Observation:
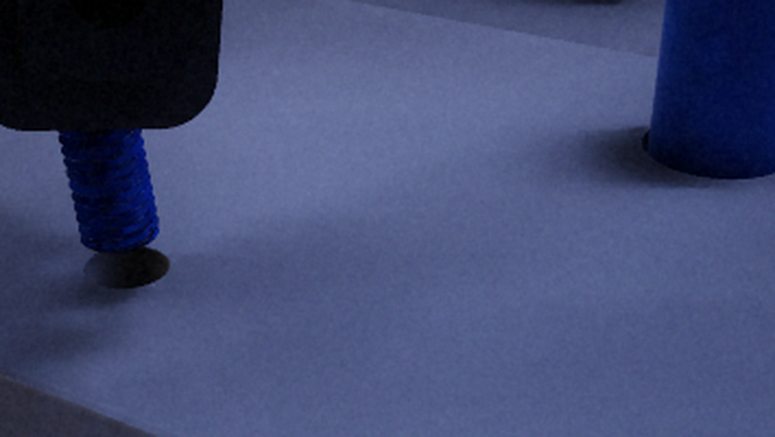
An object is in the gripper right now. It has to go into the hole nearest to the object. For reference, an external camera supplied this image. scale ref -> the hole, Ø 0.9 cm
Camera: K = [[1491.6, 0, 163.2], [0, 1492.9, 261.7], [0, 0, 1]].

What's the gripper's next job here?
Tilt the object's rear end 6 degrees to the right, pivoting on its leading end. Shift the object 3.6 mm further from the camera. Then slide it straight in.
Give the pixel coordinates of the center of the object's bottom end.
[121, 236]
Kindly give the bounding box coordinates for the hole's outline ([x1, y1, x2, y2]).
[84, 245, 168, 287]
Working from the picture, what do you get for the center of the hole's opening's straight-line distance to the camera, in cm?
16.0 cm
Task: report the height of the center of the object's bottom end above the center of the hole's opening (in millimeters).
5.6 mm
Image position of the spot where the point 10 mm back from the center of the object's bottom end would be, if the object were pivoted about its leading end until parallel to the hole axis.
[114, 148]
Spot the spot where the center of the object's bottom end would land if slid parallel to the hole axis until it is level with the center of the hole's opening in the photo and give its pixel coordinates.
[124, 283]
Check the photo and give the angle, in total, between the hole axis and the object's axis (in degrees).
6 degrees
